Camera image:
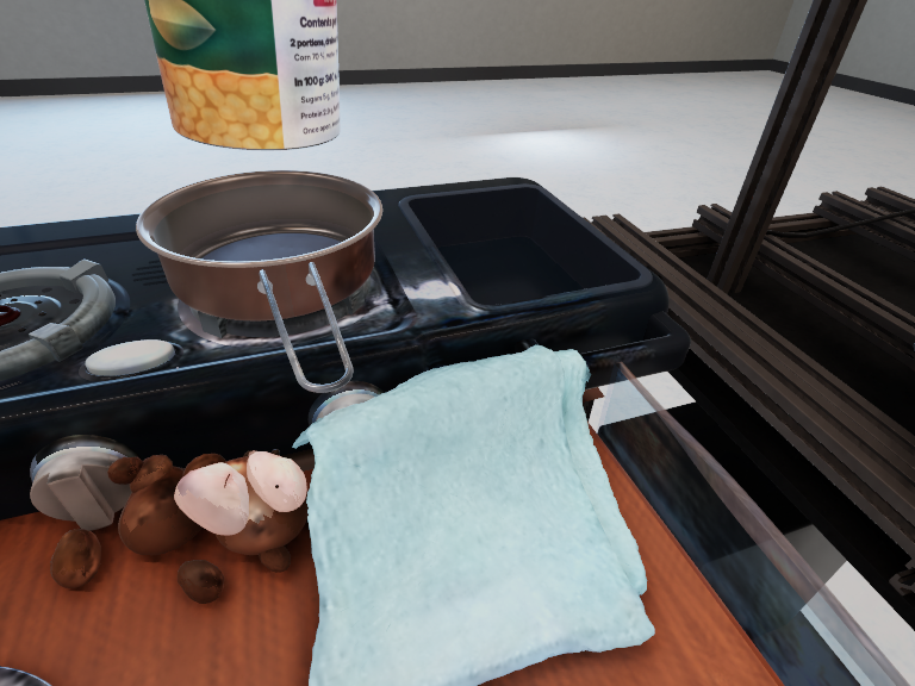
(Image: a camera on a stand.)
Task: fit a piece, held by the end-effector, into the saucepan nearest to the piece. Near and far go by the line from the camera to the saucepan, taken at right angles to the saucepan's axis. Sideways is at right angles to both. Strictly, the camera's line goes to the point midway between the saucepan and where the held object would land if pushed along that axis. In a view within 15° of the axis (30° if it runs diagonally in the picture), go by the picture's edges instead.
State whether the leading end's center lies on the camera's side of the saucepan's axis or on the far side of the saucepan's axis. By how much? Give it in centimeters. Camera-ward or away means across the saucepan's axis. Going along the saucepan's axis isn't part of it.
Far side, 1.93 cm
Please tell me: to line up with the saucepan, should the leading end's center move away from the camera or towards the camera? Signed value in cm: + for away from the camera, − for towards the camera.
-1.93
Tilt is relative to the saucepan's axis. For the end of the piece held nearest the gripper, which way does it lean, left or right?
right
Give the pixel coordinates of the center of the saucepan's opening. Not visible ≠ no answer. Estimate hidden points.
(267, 209)
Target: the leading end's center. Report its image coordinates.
(260, 126)
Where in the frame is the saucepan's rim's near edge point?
(276, 259)
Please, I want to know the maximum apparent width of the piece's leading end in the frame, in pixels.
167 px
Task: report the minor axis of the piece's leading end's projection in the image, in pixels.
43 px
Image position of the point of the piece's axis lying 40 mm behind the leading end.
(247, 14)
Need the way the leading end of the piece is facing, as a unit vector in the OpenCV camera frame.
[-0.11, 0.80, 0.59]
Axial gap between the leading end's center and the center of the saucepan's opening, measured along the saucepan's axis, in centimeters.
2.82 cm
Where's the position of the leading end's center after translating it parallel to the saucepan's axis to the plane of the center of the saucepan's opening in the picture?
(273, 192)
